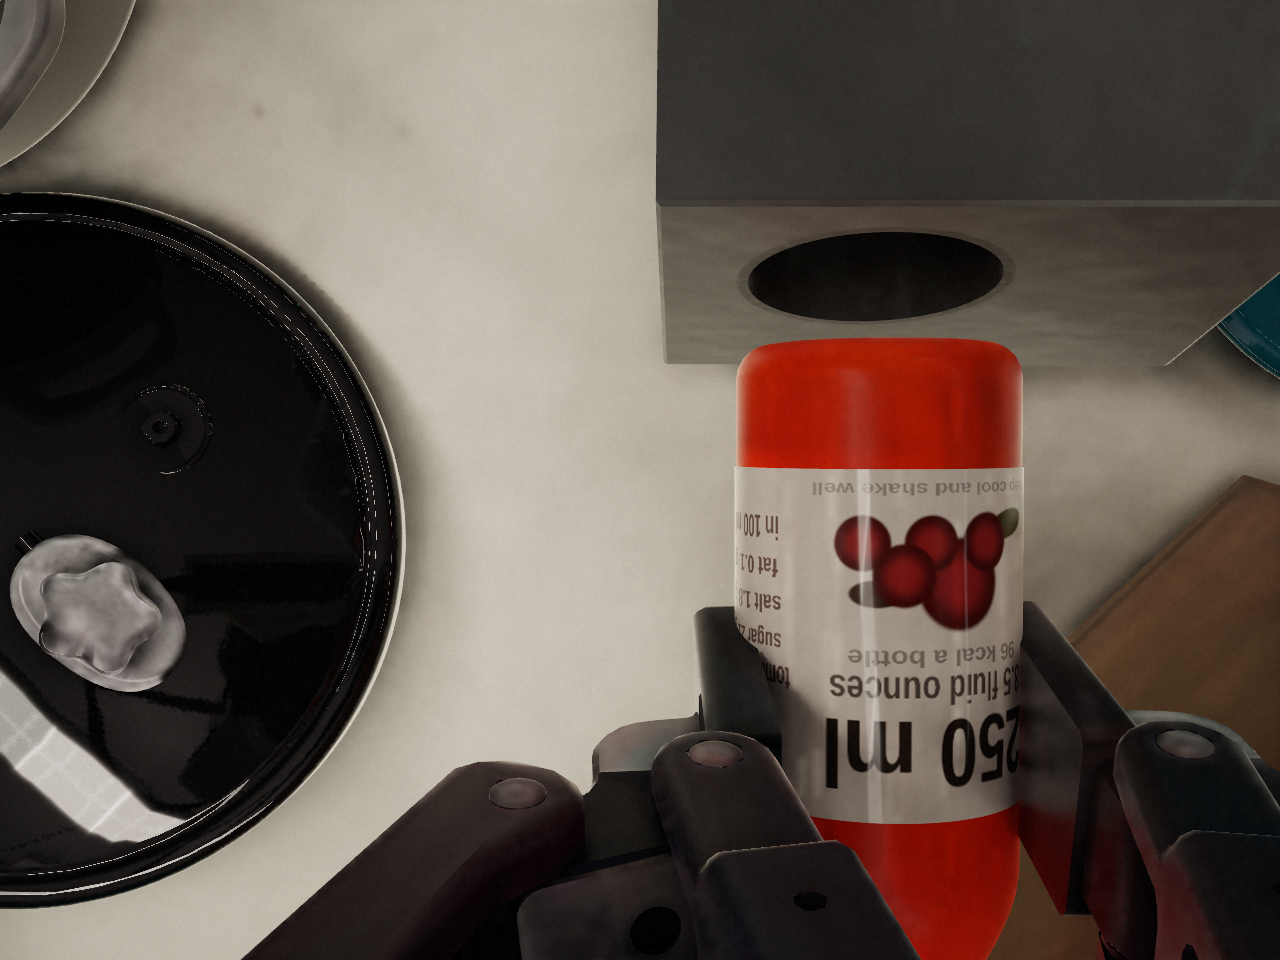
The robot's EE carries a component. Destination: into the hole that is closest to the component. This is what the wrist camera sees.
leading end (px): (877, 344)
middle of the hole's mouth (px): (873, 280)
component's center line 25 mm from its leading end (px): (876, 552)
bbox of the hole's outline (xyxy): [747, 231, 1003, 321]
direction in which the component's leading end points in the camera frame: [0.00, -1.00, -0.03]
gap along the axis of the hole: 16.3 mm
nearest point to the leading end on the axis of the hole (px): (876, 394)
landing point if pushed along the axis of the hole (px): (874, 217)

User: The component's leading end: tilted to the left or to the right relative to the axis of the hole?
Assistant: right

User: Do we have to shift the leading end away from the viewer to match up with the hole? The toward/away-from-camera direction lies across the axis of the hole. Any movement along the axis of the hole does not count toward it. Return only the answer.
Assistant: yes

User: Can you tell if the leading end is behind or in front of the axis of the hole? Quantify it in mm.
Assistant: 22.3 mm in front

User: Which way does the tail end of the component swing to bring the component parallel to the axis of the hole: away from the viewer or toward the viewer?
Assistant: toward

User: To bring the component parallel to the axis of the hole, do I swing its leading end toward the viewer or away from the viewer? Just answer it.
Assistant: away
